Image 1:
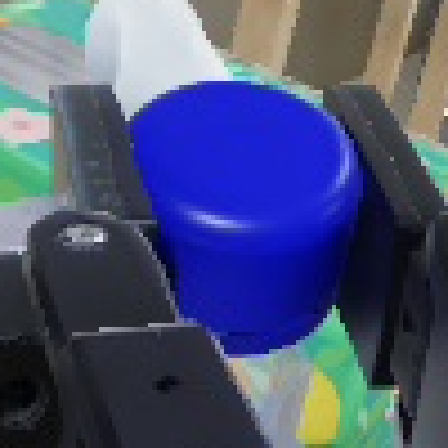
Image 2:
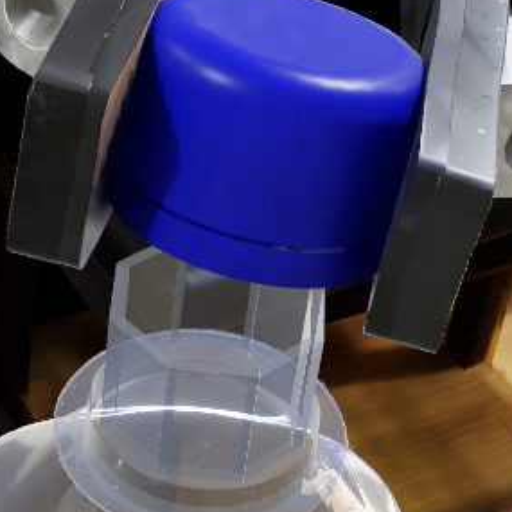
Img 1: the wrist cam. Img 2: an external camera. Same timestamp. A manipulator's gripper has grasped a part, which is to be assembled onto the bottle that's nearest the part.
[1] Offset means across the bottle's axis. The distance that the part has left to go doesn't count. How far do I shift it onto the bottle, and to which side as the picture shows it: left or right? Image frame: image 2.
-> 1.8 mm to the left
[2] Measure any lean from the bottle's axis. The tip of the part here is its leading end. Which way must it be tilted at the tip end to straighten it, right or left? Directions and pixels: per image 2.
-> right
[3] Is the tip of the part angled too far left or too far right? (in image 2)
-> Too far left
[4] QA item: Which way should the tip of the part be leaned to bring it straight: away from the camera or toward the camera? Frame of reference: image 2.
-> The tip should be leaned 14° away from the camera.
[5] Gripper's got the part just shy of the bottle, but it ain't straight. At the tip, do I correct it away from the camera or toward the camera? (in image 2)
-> Away
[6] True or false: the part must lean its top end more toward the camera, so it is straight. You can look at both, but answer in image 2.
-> True
